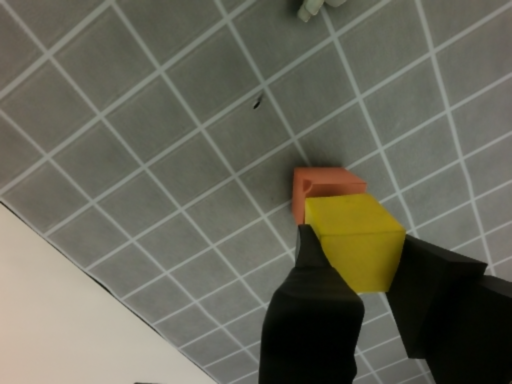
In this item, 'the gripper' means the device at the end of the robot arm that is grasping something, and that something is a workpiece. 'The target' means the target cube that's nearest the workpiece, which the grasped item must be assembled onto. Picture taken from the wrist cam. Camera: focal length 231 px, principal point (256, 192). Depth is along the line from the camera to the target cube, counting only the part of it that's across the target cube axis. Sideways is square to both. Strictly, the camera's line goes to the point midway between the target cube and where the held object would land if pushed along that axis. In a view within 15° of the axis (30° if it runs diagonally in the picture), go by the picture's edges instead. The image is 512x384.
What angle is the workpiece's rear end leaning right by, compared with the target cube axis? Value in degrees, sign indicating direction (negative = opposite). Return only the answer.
-5
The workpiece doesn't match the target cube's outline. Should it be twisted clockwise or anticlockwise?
clockwise
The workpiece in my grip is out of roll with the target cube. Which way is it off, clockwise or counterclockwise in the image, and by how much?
Counterclockwise, by 4°.
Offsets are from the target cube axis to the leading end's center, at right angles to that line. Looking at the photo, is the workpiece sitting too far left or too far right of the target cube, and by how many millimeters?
Too far left, 3.4 mm
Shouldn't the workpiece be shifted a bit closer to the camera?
Yes
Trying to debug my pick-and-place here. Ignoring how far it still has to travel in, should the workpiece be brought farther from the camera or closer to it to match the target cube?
Closer
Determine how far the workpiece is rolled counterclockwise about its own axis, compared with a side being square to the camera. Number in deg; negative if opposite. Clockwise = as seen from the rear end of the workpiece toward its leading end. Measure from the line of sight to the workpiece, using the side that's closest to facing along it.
-26
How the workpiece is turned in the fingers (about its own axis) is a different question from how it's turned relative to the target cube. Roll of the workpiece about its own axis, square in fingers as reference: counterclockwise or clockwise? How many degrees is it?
Counterclockwise, 6 degrees
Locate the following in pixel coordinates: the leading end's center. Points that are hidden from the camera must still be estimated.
(334, 222)
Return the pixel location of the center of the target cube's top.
(333, 211)
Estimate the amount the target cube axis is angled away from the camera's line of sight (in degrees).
34 degrees
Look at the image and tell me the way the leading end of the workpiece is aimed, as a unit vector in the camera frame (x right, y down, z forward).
[0.04, -0.40, 0.91]
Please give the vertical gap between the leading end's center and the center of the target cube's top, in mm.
8.0 mm
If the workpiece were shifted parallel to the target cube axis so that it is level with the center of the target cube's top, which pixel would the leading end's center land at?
(330, 216)
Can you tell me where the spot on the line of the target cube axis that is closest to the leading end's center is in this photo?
(338, 217)
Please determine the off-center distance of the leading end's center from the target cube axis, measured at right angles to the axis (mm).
3.7 mm
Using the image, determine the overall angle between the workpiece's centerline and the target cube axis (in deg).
5 degrees
